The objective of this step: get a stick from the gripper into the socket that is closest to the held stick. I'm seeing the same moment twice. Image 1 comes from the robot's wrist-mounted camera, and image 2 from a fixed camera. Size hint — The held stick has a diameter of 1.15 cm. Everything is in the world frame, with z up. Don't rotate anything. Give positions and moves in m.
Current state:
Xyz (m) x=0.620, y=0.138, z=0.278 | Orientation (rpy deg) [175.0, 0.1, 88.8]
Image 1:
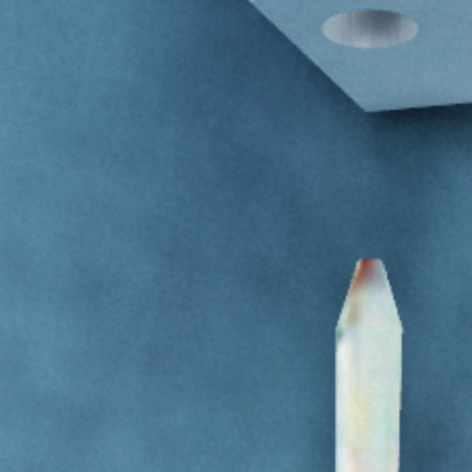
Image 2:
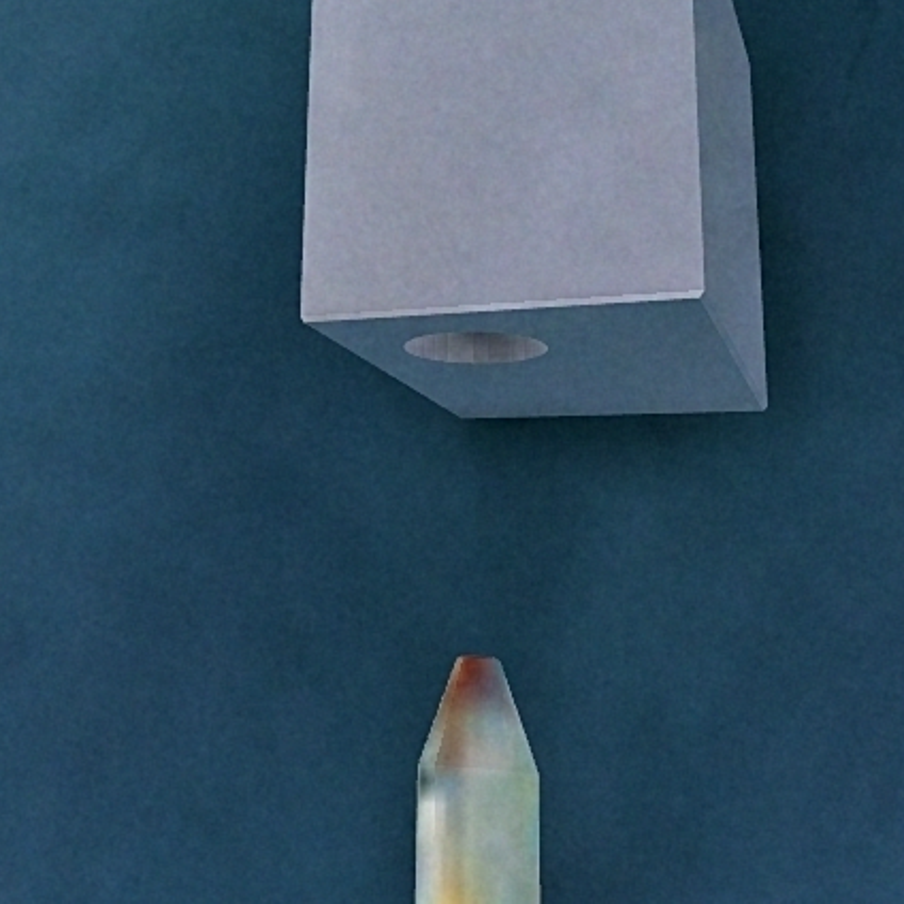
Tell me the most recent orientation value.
[175.0, 0.1, 88.8]
